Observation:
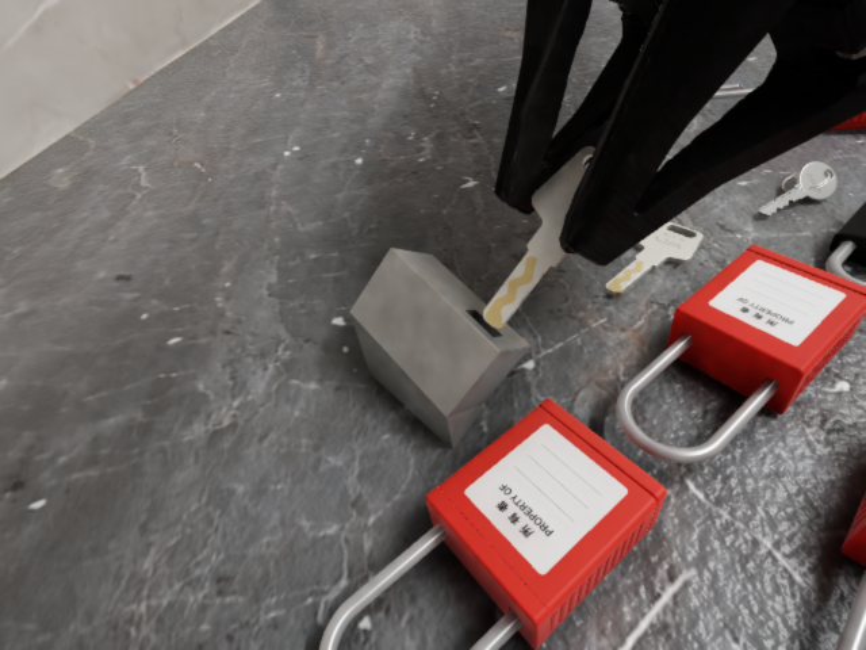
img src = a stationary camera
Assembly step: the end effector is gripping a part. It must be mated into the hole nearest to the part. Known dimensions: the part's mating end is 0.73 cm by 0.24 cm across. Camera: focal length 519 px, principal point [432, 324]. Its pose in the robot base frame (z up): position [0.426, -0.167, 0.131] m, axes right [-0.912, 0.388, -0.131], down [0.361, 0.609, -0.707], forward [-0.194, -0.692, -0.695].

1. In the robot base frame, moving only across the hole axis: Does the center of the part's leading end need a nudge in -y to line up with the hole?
yes

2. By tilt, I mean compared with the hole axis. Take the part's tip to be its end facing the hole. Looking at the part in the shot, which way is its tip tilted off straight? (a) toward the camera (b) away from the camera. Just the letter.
a

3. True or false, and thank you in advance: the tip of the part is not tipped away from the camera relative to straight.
True

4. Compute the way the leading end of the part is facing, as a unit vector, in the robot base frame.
[0.76, 0.08, -0.65]

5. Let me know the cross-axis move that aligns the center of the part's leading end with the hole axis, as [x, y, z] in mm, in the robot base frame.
[-2.6, -5.6, -2.5]

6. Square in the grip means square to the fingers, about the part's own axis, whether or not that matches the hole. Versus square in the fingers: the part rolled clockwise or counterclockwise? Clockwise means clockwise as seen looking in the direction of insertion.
counterclockwise

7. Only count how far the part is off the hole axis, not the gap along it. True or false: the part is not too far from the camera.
True

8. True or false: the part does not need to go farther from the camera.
False
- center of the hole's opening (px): [483, 323]
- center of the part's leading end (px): [490, 324]
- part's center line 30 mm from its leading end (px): [558, 234]
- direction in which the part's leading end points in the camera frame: [-0.57, 0.78, 0.25]
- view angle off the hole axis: 72.7°
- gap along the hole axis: 2.8 mm
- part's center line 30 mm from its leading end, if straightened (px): [559, 235]
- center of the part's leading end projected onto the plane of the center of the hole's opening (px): [484, 331]
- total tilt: 6.6°
